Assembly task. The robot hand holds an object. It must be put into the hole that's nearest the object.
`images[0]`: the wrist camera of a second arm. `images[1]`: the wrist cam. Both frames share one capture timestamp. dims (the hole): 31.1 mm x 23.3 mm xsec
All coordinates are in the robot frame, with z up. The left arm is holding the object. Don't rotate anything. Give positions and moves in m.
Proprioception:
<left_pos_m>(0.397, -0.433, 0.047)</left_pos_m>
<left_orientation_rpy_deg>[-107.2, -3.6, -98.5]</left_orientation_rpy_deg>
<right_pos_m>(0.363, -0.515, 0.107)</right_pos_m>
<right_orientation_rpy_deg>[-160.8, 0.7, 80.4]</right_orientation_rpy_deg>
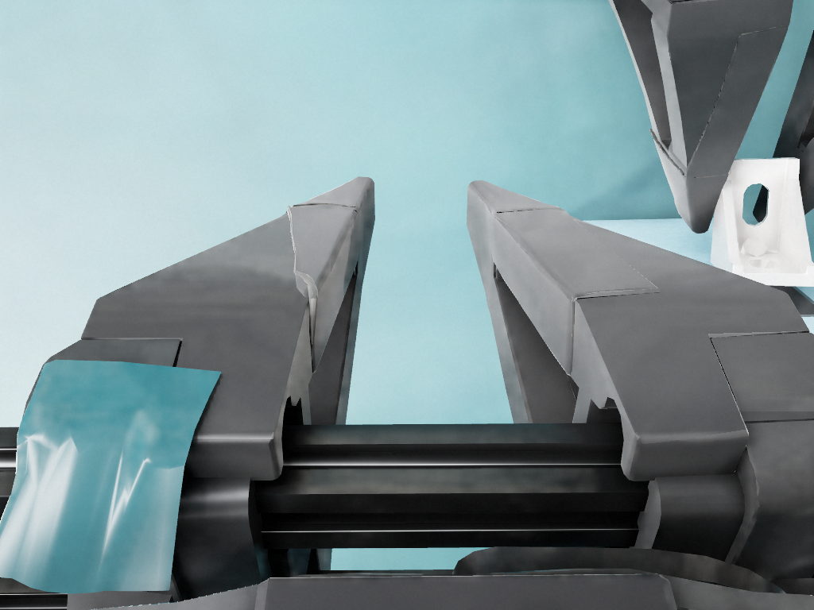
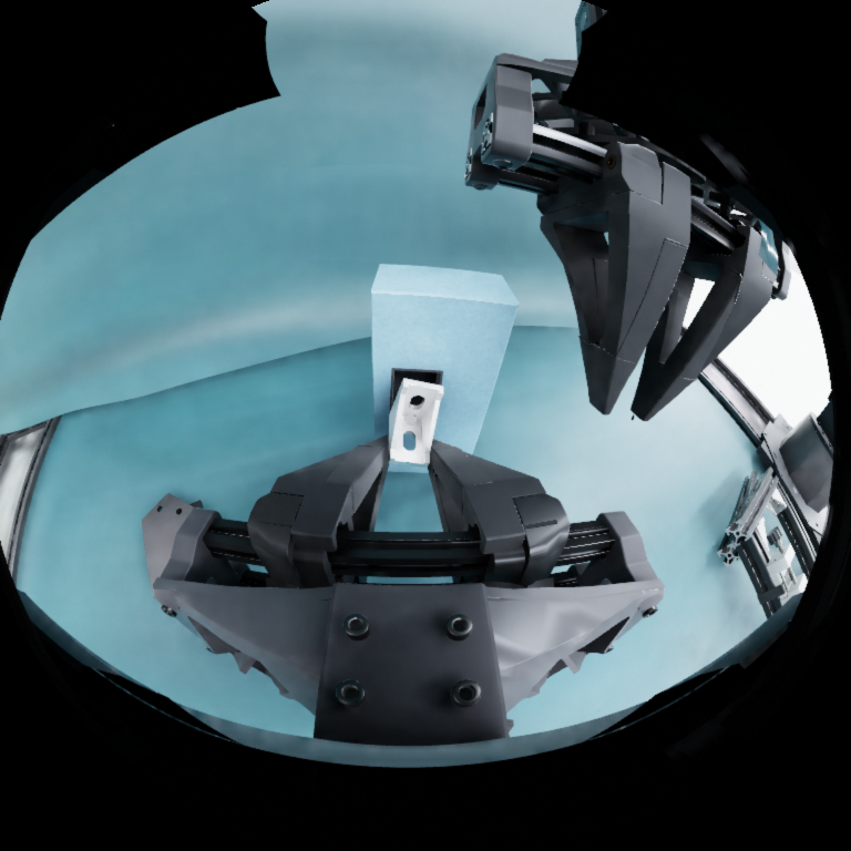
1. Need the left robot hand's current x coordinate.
0.397 m
